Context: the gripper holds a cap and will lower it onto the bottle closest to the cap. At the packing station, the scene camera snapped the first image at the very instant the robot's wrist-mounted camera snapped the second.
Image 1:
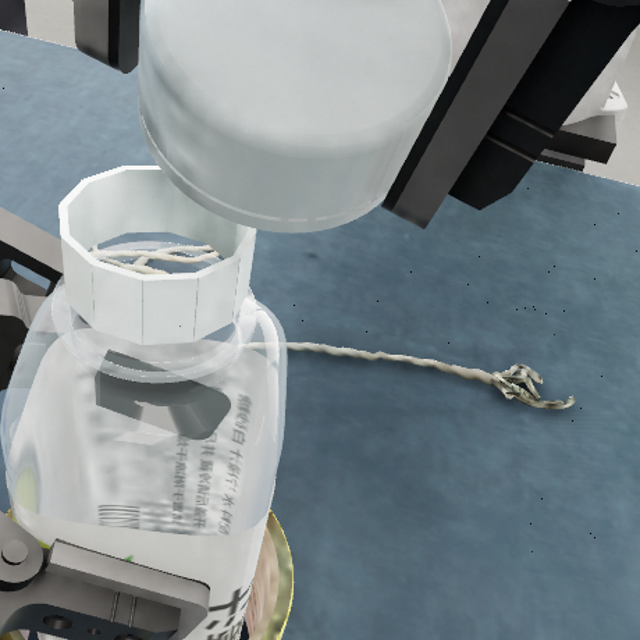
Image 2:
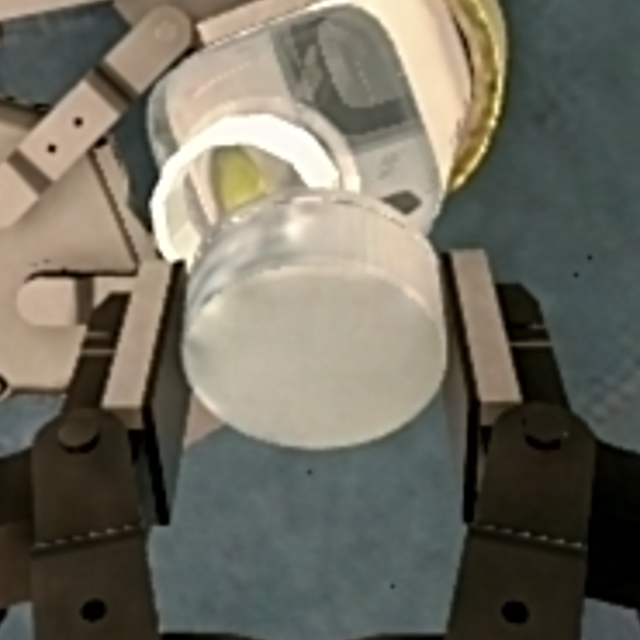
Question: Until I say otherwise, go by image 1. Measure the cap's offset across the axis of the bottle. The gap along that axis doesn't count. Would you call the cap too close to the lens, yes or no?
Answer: Yes

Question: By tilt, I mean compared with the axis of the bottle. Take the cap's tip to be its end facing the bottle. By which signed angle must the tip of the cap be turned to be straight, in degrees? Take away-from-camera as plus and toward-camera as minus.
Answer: -22°

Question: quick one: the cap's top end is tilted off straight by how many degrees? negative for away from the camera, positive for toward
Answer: +22°

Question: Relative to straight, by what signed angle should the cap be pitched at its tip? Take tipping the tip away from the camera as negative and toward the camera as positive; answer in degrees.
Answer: +22°

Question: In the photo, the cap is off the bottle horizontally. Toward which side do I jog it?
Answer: The left side
